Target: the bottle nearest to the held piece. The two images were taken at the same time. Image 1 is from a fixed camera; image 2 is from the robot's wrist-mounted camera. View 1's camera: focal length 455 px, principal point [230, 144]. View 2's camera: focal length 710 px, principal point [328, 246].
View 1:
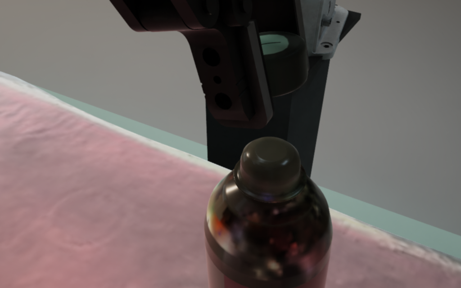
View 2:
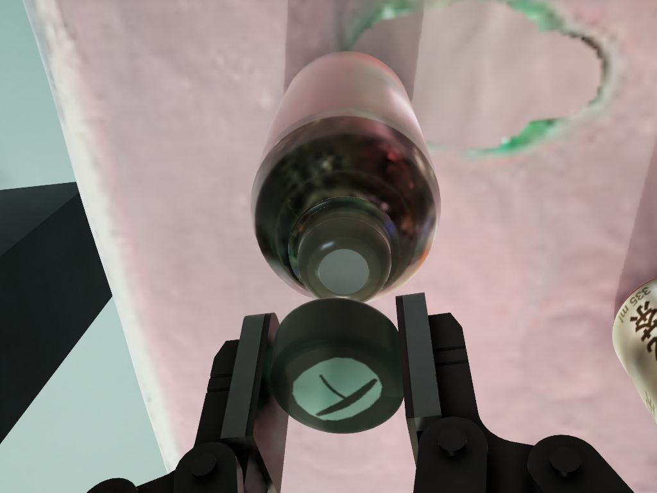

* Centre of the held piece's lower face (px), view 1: [268, 81]
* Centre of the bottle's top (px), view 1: [271, 150]
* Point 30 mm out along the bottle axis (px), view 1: [276, 91]
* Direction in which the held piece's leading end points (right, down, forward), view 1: [0.13, 0.82, 0.56]
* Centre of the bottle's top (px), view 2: [343, 271]
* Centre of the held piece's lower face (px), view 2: [339, 344]
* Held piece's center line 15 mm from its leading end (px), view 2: [336, 389]
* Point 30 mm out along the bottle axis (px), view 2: [339, 324]
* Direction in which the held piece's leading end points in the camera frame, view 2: [0.05, -0.53, 0.85]
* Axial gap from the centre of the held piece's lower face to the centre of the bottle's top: 3.28 cm
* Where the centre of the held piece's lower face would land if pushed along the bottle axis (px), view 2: [343, 283]
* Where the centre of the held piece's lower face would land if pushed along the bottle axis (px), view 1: [264, 146]

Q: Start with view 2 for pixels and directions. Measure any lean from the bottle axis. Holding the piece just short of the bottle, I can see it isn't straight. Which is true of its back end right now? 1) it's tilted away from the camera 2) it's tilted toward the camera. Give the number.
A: 1

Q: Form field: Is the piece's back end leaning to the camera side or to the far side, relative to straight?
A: The back end leans 10° to the far side.

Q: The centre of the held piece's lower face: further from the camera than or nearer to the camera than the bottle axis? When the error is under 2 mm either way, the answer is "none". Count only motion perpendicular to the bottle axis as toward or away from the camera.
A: Further

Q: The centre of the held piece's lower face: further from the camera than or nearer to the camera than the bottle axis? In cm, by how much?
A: Further, 0.36 cm

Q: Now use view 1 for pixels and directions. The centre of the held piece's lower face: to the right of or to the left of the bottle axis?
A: Left

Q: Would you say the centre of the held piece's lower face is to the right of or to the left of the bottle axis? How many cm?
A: Left, 0.31 cm

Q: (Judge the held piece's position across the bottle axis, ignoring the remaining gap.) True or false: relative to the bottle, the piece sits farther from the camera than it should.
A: True
